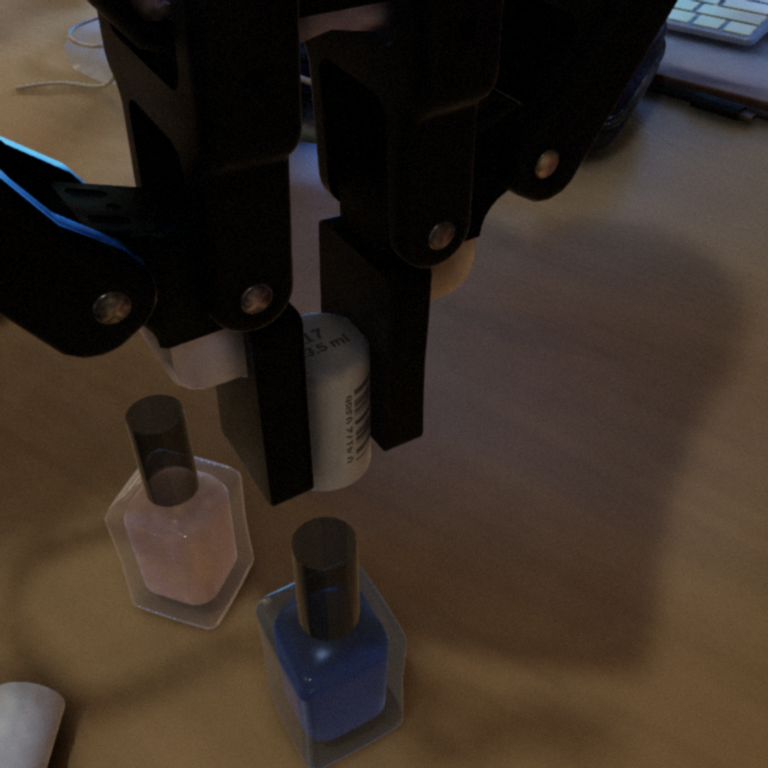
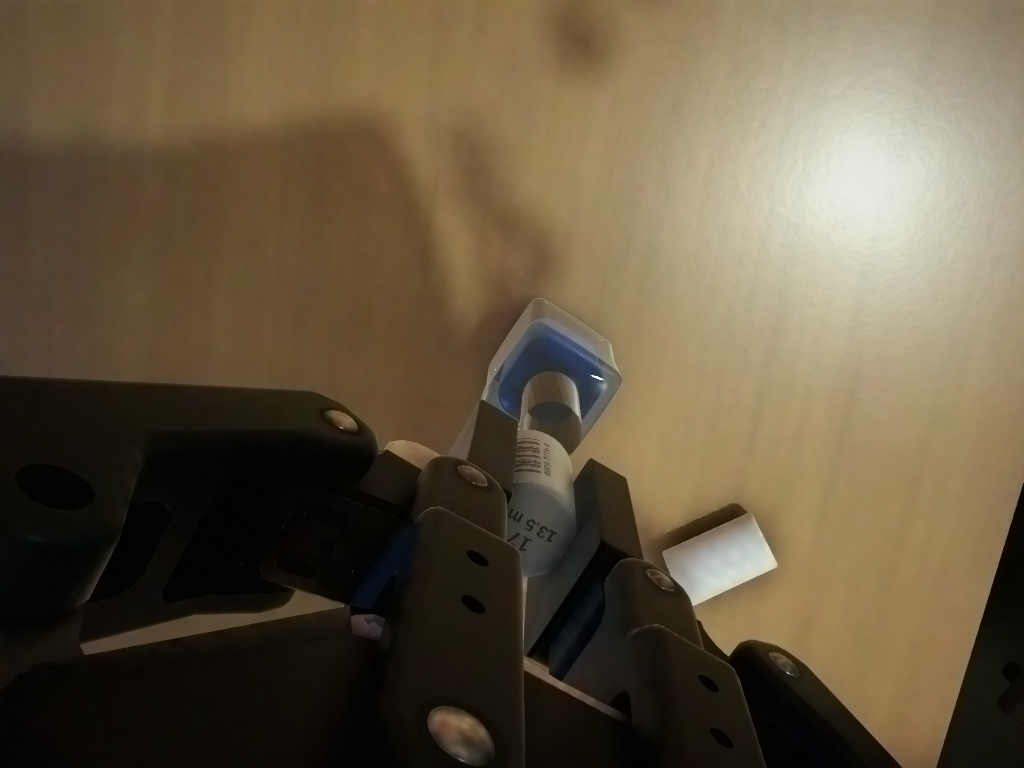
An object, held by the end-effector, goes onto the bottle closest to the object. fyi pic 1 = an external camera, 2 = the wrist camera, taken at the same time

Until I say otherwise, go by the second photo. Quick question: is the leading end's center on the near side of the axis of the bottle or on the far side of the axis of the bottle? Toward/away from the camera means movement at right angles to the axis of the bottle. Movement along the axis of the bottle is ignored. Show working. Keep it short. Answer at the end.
The second photo: leading end at [526, 472], bottle at [550, 431]
The first photo: leading end at [324, 456], bottle at [324, 542]
Let g be the gap along the axis, d the offset away from the second photo's camera, and s the offset to the right in the second photo
s ≈ -4.6 mm
In the second photo it looks 7.8 mm out along the axis: 0.31 g + 0.95 d + 0.04 s = 7.8
In the first photo it looks 15.7 mm out along the axis: 0.61 g + 0.45 d - 0.65 s = 15.7
Solving: g = 19.3 mm, d = 2.1 mm
Final answer: far side

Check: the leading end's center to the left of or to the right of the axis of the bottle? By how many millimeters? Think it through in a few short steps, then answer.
Leading end at [526, 472], bottle at [550, 431]
Gap along the axis ≈ 19.6 mm
Pushed straight on, it lands at [528, 439]
Its miss has a component of 21.8 px left
Scale that way ≈ 4.78 px/mm
Offset = 21.8 / 4.78 = 4.6 mm
Final answer: 4.6 mm left

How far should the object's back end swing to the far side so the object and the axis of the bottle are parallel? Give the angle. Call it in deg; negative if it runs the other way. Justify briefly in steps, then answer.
Leading end at [526, 472]
20 mm back along its center line: [525, 513]
If it were straight, that would be at [523, 514]
The difference has a component of 1.5 px to the near side
At about 5.52 px/mm, that's 1.5 / 5.52 = 0.3 mm
Its back end leans asin(0.3 / 20) = 1° that way, so its leading end points to the far side
Final answer: 1
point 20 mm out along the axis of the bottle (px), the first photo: [320, 474]
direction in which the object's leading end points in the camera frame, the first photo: [-0.01, 0.73, 0.68]
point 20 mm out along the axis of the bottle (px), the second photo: [551, 464]
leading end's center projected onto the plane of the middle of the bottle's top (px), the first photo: [328, 522]
